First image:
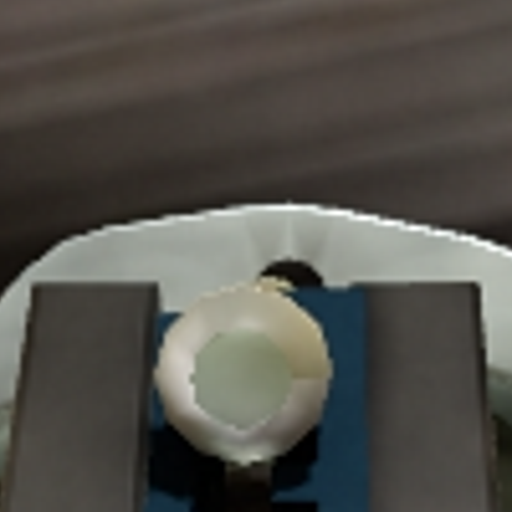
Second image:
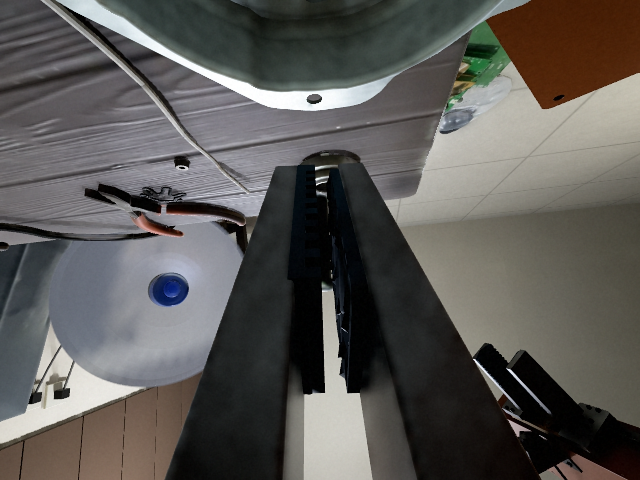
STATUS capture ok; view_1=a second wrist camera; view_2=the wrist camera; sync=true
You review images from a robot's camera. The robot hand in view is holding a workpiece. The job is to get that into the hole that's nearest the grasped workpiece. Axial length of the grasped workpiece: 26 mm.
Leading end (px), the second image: (319, 195)
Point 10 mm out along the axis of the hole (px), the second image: (316, 129)
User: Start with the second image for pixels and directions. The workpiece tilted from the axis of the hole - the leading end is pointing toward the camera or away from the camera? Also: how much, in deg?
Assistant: 3.4° away
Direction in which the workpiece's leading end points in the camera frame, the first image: [0.08, -0.07, 0.99]
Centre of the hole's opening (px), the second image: (314, 99)
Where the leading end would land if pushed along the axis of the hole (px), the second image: (313, 98)
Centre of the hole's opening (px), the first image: (289, 296)
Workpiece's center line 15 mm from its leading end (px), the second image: (322, 248)
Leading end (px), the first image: (266, 316)
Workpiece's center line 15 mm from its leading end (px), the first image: (253, 348)
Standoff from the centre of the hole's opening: 30 mm
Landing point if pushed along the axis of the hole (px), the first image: (294, 298)
